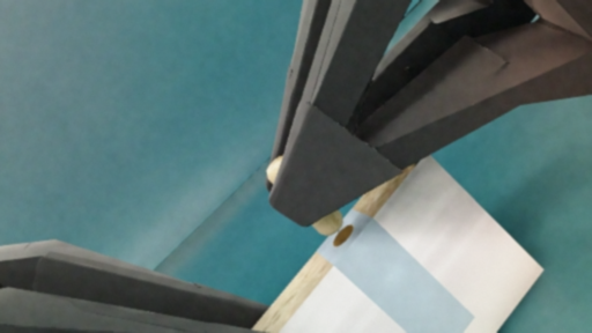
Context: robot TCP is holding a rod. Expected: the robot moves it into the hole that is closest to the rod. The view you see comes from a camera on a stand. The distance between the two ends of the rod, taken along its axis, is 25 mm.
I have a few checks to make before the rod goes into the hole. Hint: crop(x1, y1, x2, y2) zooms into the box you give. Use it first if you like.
crop(210, 140, 400, 330)
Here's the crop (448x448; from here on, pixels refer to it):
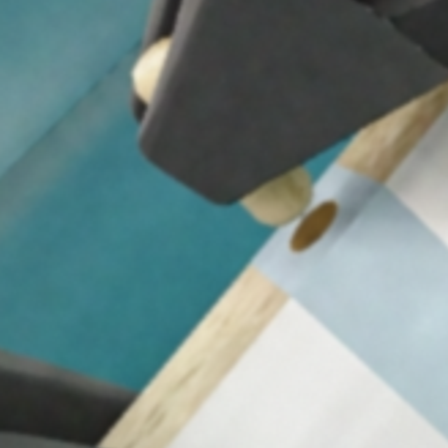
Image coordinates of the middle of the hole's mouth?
(313, 226)
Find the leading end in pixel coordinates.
(290, 204)
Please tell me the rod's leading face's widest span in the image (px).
68 px
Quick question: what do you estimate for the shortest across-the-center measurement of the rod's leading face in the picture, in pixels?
37 px
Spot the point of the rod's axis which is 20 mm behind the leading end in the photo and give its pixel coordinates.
(183, 88)
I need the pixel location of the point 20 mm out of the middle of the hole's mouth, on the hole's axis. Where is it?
(193, 122)
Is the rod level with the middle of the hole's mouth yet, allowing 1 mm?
No
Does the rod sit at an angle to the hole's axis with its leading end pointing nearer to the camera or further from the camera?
Further
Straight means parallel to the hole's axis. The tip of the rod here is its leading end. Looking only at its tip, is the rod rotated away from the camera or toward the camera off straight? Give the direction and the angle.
Away from the camera, 11°
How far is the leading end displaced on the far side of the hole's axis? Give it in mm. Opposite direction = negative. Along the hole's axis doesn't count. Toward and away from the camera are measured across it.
-6.7
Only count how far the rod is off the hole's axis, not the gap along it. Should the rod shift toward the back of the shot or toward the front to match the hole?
Toward the back
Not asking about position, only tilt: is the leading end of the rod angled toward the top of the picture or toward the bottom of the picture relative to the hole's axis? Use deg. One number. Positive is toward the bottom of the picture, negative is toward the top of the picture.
5
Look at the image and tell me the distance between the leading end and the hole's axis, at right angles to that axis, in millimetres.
6.7 mm
